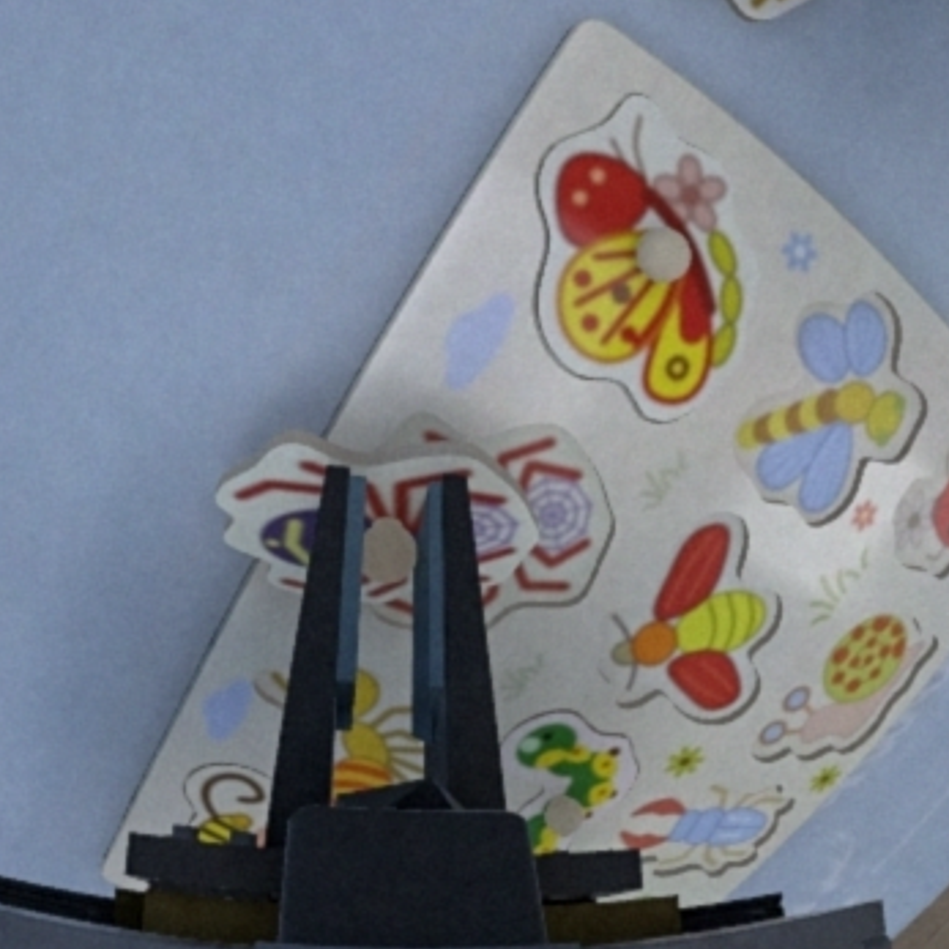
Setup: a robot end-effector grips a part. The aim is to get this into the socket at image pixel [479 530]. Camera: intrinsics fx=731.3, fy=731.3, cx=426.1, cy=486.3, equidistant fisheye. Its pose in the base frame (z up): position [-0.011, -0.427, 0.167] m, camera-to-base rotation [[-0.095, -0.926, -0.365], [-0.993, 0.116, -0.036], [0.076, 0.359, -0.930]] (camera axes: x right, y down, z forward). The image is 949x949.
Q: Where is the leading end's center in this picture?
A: (376, 522)
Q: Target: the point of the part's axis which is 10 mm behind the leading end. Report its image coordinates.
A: (374, 563)
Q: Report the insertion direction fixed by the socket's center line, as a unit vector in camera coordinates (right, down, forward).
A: [-0.08, -0.36, 0.93]
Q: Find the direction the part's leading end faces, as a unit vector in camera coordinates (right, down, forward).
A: [0.00, -0.80, 0.60]
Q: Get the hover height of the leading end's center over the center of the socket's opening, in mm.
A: 18
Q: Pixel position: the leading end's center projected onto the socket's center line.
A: (490, 564)
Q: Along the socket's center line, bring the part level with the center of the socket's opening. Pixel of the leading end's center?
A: (375, 491)
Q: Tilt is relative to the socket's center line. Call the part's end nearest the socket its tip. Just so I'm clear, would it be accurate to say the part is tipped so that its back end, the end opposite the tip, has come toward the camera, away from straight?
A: No
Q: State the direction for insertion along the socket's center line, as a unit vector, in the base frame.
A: [0.00, 0.00, -1.00]
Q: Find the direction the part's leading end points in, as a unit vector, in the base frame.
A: [0.52, -0.11, -0.84]
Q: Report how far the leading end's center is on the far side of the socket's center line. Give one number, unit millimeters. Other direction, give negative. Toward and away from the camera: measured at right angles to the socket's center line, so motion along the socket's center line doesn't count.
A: -15
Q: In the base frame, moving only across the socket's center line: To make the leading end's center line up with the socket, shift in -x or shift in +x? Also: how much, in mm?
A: 13 mm -x
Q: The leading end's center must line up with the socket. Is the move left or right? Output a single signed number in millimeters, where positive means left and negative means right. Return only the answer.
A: -22
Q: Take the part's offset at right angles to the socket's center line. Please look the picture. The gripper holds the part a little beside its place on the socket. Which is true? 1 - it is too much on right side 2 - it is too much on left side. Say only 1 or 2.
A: 2
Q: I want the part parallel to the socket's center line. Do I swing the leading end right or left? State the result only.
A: left
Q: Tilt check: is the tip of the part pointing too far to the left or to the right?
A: right
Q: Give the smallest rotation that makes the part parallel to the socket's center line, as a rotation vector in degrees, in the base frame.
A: [7, 32, 0]
